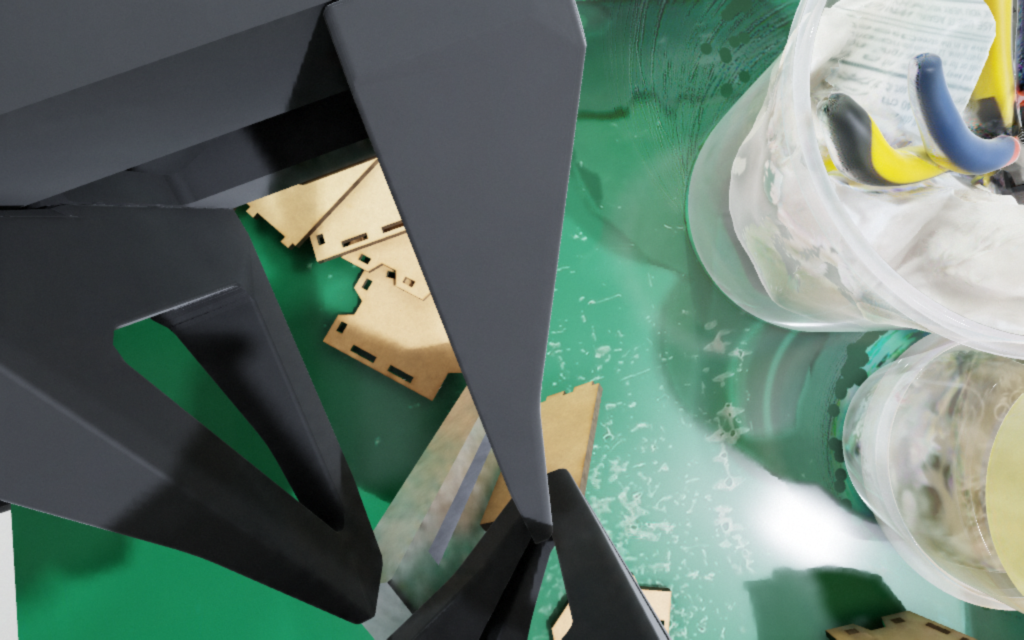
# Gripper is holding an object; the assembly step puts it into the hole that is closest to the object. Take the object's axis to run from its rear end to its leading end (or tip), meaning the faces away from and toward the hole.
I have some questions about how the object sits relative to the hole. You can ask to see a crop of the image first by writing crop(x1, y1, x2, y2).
crop(380, 330, 670, 620)
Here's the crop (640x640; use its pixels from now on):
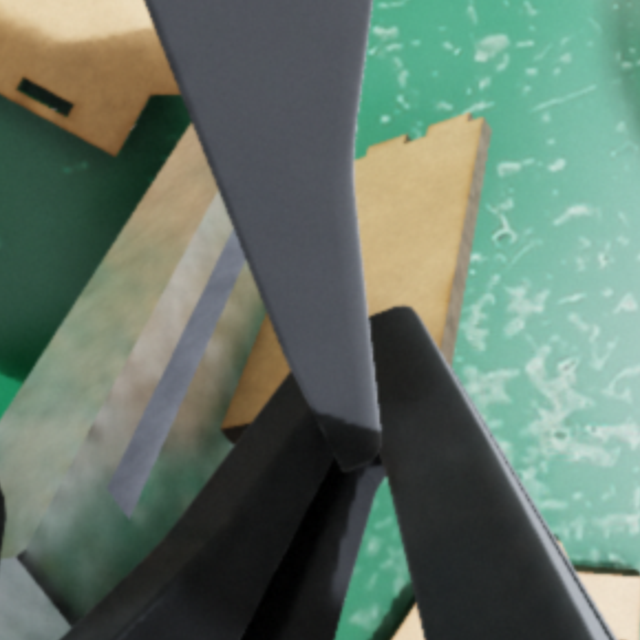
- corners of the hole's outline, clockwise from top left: (262, 168), (276, 191), (129, 519), (106, 489)
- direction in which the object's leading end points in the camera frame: [-0.81, 0.37, 0.45]

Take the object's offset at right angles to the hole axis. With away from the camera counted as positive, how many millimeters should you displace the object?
-17 mm

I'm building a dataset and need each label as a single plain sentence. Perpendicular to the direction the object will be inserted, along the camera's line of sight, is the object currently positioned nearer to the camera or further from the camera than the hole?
It is positioned further from the camera.
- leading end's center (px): (284, 287)
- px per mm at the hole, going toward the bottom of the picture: 7.7

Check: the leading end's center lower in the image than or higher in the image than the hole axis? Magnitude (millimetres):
0 mm

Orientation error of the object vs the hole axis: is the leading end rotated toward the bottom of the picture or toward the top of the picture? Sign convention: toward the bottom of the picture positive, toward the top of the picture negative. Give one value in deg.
0
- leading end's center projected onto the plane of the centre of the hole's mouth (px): (271, 290)

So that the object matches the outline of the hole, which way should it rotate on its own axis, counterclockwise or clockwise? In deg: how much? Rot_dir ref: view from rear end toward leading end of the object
2° clockwise

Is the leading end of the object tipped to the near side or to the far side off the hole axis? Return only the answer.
far side

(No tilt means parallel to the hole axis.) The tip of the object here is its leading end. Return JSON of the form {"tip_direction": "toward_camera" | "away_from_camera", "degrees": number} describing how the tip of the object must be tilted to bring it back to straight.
{"tip_direction": "toward_camera", "degrees": 3}
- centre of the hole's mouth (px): (208, 310)
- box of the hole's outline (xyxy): [106, 168, 276, 519]
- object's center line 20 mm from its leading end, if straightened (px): (401, 254)
